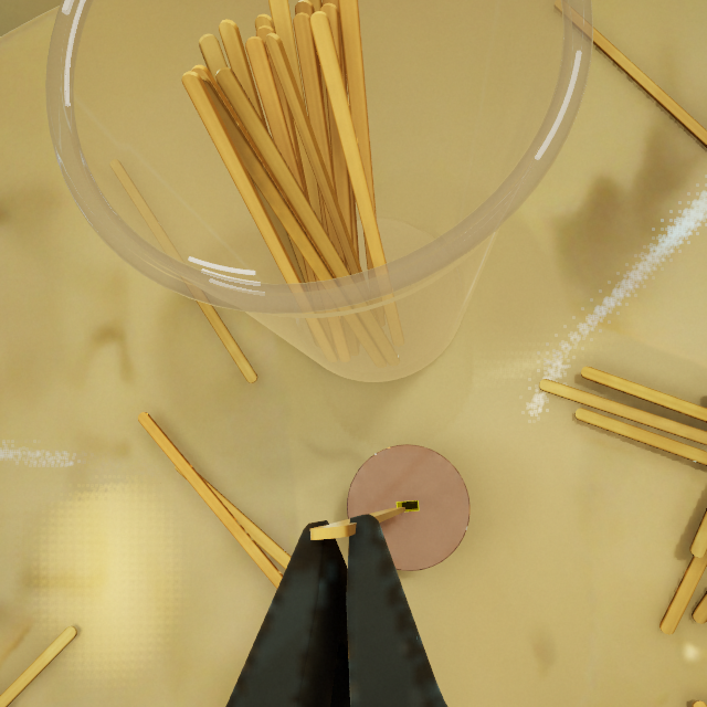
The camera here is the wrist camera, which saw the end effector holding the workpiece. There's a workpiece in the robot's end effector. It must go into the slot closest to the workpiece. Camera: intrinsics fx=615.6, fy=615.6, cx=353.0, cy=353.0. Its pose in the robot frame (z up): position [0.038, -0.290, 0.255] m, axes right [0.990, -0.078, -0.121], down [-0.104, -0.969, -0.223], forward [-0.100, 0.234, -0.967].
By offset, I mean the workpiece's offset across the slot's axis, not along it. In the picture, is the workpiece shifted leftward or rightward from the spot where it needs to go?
It's shifted leftward.
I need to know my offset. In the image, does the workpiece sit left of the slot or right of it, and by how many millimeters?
Left of it, 3.1 mm
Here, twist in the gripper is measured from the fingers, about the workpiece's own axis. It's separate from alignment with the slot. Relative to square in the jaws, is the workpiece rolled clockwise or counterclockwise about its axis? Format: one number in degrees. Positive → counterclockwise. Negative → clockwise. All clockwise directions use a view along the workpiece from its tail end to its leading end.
-6
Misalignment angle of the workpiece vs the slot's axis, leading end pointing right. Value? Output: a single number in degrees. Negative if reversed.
1
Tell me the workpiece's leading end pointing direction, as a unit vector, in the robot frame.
[0.01, 0.00, -1.00]
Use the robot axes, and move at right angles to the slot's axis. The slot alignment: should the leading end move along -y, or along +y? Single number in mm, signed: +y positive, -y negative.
0.7
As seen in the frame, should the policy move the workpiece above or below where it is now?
Above
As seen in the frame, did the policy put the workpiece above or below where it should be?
Below
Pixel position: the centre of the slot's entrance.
(407, 506)
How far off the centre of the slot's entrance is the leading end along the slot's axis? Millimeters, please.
Unclear from nearly end-on: about 0 to 18 mm. A look from the side would settle it.
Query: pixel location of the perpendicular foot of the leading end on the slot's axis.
(407, 506)
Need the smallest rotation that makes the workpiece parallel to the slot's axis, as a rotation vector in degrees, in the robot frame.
[0, 1, 0]
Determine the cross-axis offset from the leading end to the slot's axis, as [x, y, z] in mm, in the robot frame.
[3.2, 0.7, 0.0]
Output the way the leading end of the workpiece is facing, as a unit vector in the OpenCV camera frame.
[0.13, 0.22, 0.97]
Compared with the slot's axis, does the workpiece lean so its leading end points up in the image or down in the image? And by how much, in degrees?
0 degrees
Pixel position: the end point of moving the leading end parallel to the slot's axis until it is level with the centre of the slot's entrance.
(398, 509)
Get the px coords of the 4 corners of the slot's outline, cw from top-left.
(397, 502), (417, 500), (418, 510), (397, 512)
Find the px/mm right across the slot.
3.0
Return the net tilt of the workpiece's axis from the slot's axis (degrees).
1 degree
